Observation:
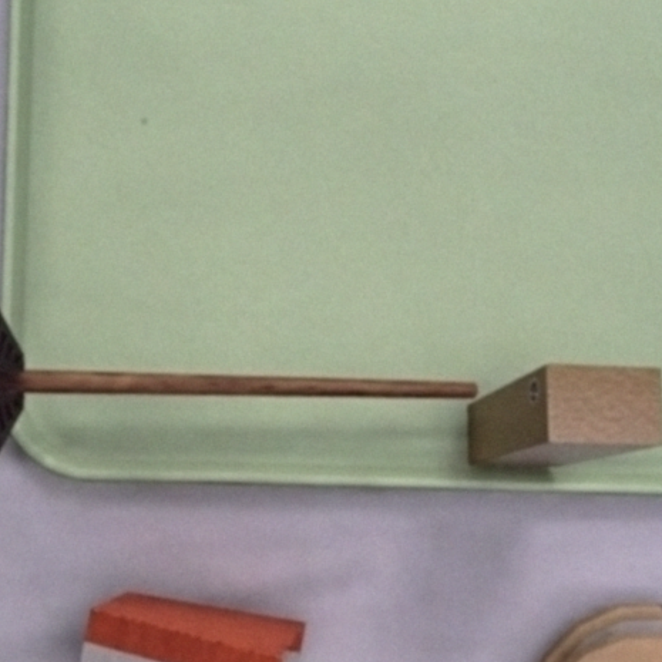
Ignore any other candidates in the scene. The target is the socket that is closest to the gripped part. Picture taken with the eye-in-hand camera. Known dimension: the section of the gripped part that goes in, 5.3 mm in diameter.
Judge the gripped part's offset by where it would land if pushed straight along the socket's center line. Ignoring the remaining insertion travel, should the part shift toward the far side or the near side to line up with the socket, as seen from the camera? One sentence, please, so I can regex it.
It should shift toward the near side.

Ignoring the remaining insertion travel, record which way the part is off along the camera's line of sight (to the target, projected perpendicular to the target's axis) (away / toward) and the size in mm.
Away, 8.2 mm

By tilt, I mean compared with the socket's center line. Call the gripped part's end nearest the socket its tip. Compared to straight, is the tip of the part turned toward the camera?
No

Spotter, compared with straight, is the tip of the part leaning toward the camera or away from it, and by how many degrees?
Away from the camera, 11.5°
